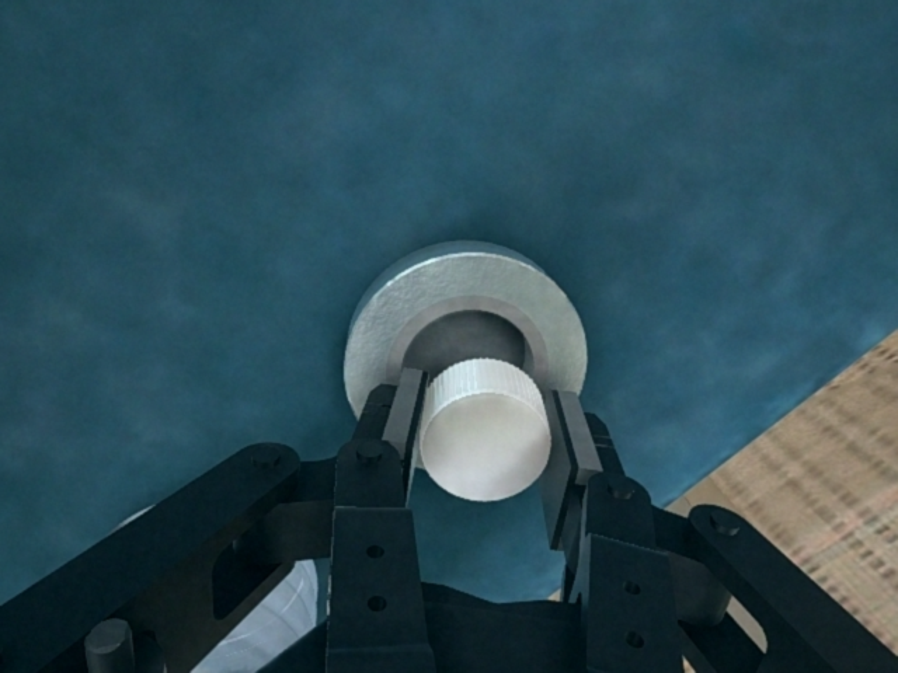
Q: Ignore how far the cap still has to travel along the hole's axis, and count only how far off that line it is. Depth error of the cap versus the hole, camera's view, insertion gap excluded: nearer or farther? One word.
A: farther
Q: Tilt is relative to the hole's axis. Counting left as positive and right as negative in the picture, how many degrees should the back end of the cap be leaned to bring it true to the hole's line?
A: -6°
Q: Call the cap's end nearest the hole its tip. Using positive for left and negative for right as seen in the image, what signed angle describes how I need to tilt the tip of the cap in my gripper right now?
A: 6°
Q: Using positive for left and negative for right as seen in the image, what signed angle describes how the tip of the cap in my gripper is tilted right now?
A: -6°
